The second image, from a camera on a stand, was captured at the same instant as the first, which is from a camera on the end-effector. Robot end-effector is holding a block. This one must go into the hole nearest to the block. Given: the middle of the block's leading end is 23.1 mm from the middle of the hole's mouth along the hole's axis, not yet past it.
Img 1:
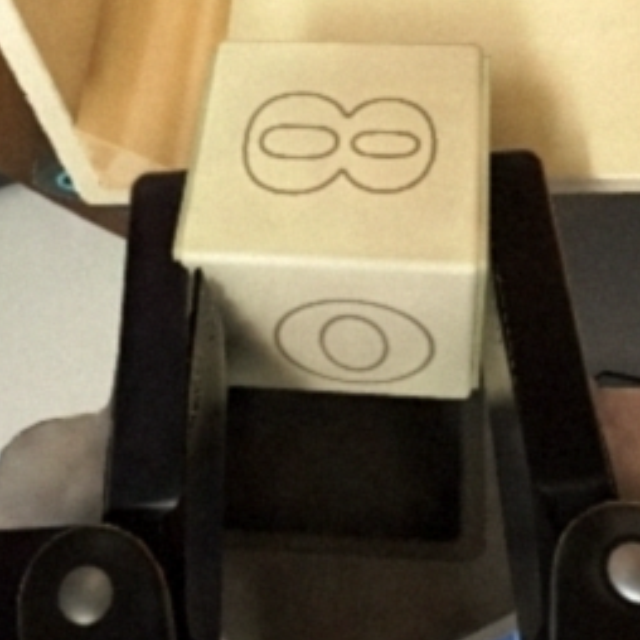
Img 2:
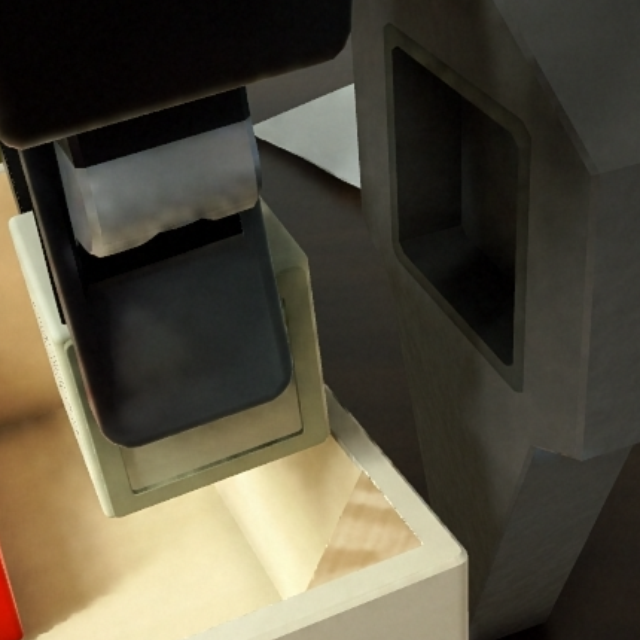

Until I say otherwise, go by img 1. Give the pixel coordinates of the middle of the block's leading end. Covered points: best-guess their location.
[353, 287]

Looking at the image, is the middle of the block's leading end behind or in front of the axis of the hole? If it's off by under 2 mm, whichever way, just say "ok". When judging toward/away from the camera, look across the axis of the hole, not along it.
behind

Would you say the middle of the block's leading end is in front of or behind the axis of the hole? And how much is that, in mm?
behind, 7.7 mm

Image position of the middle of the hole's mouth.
[337, 416]

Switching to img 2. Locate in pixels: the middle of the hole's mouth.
[450, 201]

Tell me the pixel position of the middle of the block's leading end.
[279, 292]

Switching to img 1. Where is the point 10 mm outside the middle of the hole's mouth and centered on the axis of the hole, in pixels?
[335, 388]

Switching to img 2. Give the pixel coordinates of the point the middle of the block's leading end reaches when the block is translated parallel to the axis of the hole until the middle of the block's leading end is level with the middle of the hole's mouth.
[443, 247]

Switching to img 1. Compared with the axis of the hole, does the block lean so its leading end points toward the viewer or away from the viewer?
toward

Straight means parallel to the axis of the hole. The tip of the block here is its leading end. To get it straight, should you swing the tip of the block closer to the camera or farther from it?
farther

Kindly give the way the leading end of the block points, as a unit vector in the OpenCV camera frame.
[0.11, 0.58, 0.81]

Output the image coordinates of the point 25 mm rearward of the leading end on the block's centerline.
[345, 168]

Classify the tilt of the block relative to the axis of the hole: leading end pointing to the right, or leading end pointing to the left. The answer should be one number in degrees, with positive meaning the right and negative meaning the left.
1

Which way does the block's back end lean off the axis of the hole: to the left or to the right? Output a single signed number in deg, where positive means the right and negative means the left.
-1

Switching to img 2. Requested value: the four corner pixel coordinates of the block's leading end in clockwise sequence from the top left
[224, 145], [312, 257], [336, 446], [254, 318]

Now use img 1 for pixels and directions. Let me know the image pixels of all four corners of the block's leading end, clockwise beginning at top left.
[243, 186], [480, 195], [480, 403], [215, 387]

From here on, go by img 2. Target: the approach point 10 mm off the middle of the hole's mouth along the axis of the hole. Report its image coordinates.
[377, 221]

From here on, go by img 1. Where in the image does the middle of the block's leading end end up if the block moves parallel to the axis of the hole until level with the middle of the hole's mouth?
[355, 363]

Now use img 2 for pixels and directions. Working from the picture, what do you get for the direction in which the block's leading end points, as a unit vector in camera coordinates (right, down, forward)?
[0.93, -0.31, 0.20]
